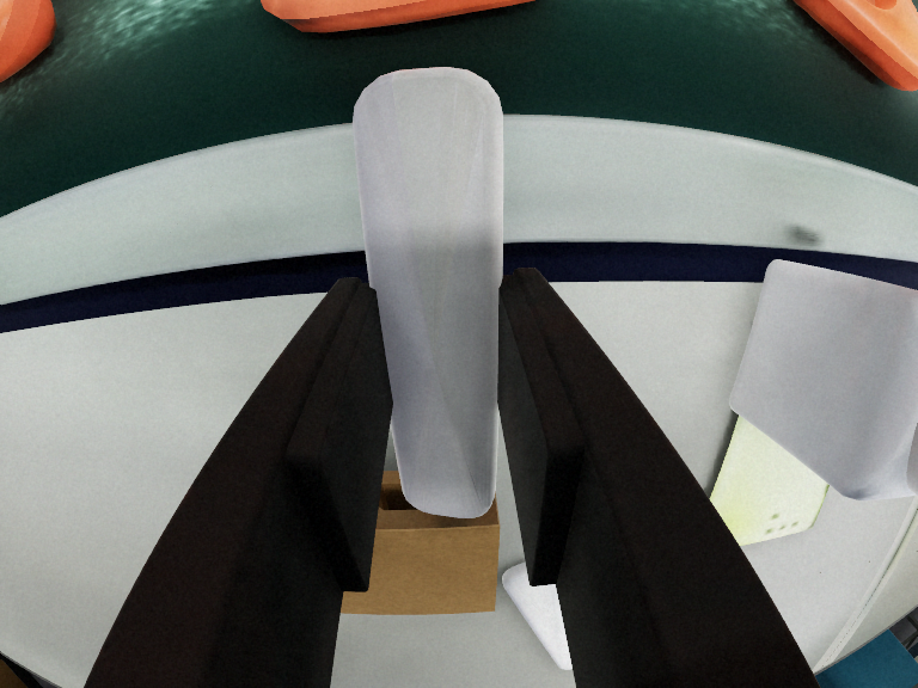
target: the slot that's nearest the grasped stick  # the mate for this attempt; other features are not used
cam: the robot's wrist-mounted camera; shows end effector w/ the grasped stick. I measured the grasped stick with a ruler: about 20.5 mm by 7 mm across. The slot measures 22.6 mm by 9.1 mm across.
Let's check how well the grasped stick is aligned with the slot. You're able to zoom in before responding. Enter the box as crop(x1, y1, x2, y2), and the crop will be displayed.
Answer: crop(190, 160, 670, 640)
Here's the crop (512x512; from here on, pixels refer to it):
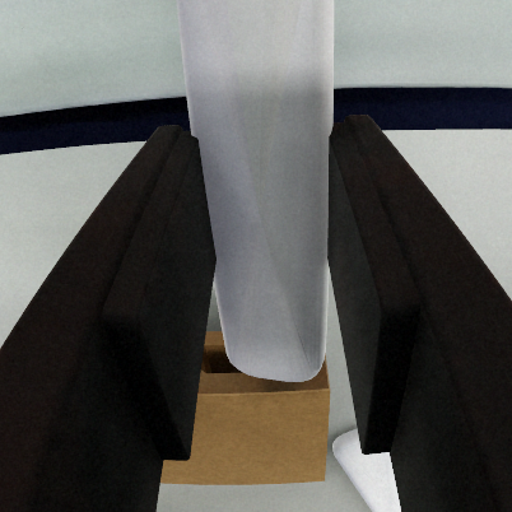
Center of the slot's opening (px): [245, 358]
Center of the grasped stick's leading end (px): [276, 371]
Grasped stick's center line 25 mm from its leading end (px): [270, 288]
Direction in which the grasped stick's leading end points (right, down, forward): [0.03, 0.85, 0.53]
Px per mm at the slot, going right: 4.1
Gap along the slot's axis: 6.6 mm
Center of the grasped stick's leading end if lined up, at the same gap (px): [242, 340]
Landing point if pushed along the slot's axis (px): [278, 389]
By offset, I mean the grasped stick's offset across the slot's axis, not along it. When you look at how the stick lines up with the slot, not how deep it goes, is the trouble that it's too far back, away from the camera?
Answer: No
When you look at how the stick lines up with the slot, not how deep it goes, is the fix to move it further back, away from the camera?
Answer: Yes
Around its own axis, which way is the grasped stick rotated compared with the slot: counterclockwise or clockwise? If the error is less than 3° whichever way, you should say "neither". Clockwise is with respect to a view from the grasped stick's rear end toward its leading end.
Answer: Clockwise
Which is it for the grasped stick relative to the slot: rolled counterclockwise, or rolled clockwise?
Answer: Clockwise
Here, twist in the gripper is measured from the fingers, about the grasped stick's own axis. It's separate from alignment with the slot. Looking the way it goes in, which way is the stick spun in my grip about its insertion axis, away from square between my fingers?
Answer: Clockwise
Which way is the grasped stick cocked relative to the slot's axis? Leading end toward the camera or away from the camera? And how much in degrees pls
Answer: 1° away
